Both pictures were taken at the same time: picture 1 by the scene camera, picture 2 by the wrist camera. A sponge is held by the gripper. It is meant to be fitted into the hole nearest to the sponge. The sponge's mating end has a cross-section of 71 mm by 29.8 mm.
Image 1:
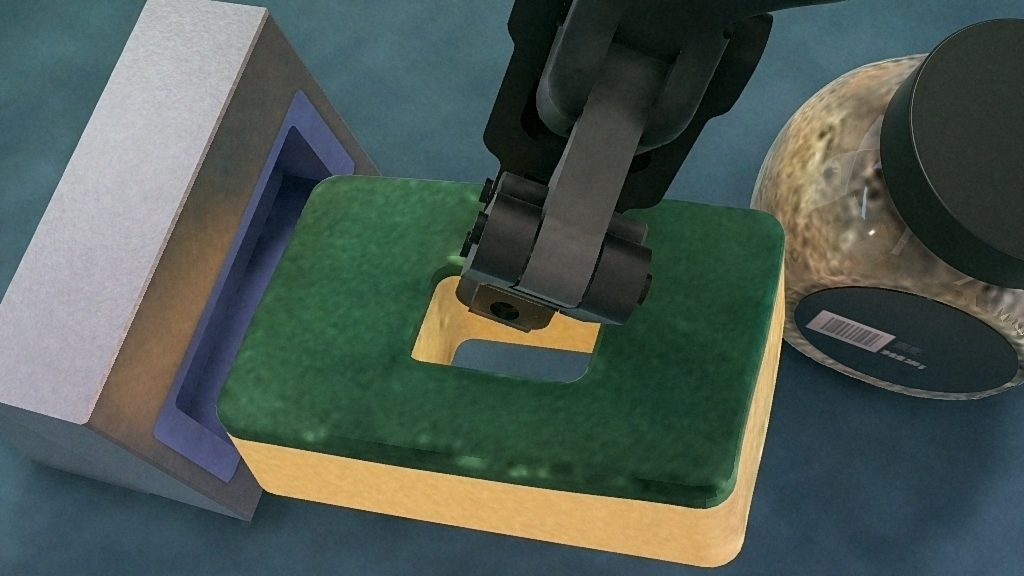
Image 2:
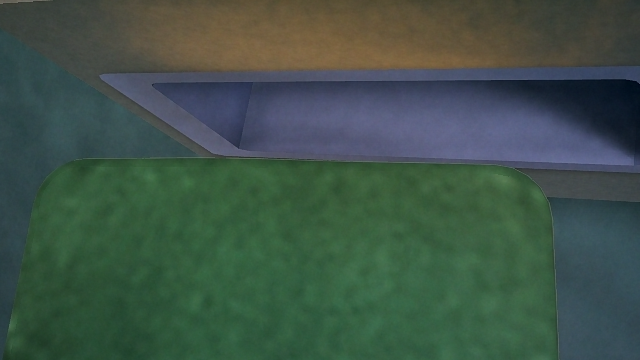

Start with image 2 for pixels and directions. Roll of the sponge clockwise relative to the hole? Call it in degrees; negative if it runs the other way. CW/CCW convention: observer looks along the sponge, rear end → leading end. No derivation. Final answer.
14
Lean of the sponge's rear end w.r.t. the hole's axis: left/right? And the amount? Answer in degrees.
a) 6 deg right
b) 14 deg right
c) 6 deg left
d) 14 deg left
a
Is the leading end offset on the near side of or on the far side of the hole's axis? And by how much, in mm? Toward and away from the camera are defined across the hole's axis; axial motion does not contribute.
near side, 2.2 mm
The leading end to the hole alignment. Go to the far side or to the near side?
far side
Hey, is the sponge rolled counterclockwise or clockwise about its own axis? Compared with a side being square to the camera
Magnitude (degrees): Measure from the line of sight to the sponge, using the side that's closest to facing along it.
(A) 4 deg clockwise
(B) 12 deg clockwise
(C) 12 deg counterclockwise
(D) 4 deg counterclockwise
C
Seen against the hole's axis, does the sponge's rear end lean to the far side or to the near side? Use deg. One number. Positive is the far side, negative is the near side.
-1
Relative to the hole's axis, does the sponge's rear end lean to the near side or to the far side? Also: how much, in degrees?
near side, 1 deg
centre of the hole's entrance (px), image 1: (263, 286)
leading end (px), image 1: (283, 324)
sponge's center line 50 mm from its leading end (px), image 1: (489, 350)
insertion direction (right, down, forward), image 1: [-0.92, -0.19, 0.34]
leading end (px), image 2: (302, 186)
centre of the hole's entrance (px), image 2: (392, 123)
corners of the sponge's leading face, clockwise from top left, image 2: (57, 150), (532, 159), (515, 217), (138, 204)
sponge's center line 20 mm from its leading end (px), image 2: (291, 319)
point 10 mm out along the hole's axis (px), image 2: (383, 183)
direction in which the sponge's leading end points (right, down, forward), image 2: [0.08, -0.96, 0.28]
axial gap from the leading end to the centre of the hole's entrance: 13.1 mm
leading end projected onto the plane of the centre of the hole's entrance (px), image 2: (317, 105)
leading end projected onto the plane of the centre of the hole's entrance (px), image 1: (235, 313)
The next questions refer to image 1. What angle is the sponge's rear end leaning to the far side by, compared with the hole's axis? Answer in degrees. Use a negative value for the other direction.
3
